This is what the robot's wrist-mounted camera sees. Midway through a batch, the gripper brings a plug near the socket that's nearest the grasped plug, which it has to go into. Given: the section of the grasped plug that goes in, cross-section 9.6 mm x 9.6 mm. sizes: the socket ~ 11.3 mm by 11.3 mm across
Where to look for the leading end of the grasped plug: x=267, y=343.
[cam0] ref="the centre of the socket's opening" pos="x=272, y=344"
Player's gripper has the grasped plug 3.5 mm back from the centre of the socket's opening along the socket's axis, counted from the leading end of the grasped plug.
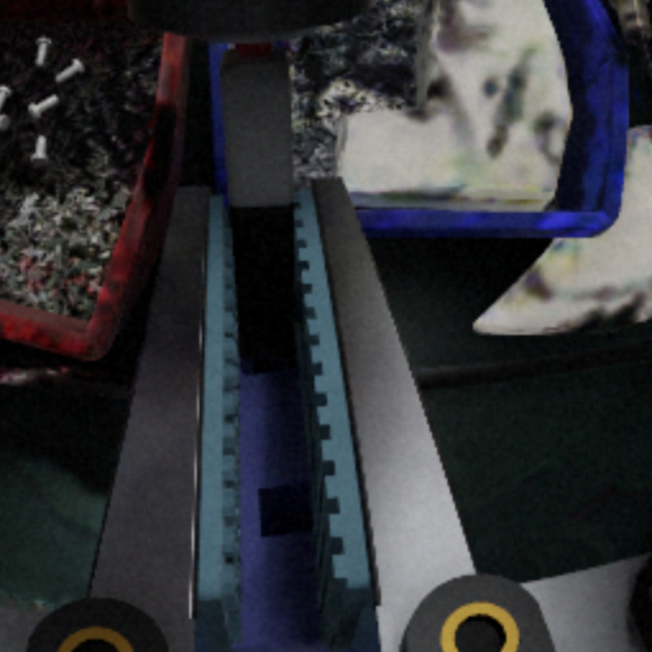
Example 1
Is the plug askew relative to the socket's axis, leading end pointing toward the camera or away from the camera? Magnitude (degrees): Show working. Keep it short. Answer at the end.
If it were straight, the plug would be seen about 36° from end-on
It's seen about 50° from end-on
Its back end leans 50 - 36 = 14° away from the camera, so its leading end points toward the camera
So: toward, 14 degrees
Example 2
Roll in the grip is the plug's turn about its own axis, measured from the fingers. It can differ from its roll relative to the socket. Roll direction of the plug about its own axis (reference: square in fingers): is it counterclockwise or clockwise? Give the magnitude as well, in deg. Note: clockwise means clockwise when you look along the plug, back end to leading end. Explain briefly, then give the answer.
Across its leading end, its midline runs from x=238, y=344 to x=296, y=342
Square in the fingers, that would run from x=238, y=345 to x=296, y=342
So it's rolled about 2° clockwise
So: clockwise, 2 degrees
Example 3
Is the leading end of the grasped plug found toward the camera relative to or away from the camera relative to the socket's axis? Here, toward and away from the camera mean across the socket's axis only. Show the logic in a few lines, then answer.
Leading end at x=267, y=343, socket at x=272, y=344
Gap along the axis ≈ 3.5 mm
Pushed straight in, it lands at x=271, y=355
Its miss has a component of 10.1 px toward the camera
Scale that way ≈ 4.73 px/mm
Offset = 10.1 / 4.73 = 2.1 mm
So: toward
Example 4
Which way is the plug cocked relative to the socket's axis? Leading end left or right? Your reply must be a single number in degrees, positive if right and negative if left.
-12
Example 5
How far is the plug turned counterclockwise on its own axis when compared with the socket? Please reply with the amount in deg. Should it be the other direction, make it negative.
-2
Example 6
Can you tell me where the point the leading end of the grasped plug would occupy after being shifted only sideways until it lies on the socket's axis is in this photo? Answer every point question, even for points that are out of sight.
x=268, y=332
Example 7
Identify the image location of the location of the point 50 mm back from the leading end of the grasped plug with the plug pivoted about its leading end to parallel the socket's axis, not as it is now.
x=189, y=99
